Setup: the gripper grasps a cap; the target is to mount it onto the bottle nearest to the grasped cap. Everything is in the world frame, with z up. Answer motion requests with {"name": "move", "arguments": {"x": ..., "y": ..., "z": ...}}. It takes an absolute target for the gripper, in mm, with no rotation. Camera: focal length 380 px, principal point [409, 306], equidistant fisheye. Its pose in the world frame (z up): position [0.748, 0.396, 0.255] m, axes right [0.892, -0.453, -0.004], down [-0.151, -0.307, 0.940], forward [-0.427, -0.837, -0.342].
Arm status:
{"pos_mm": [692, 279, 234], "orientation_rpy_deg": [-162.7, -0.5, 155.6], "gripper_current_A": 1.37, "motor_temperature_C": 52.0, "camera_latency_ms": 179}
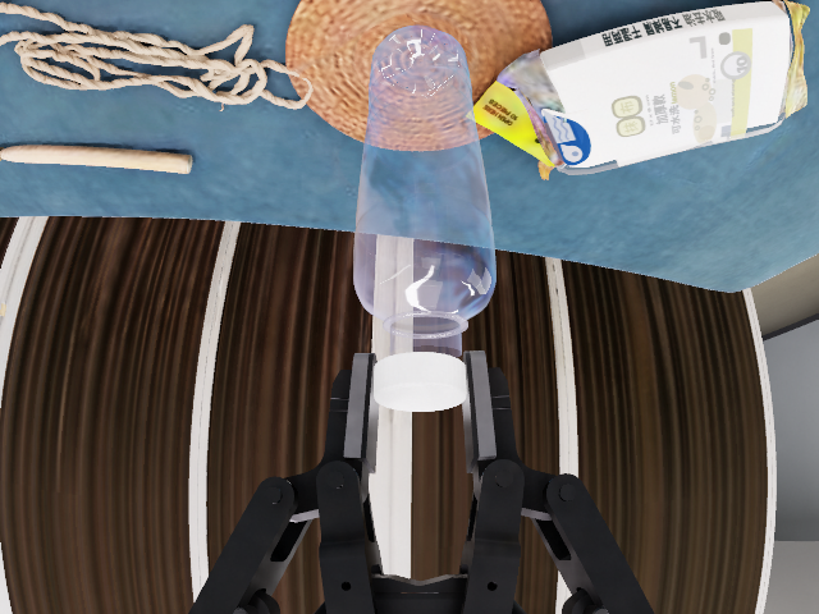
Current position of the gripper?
[692, 279, 234]
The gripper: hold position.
{"name": "move", "arguments": {"x": 692, "y": 279, "z": 234}}
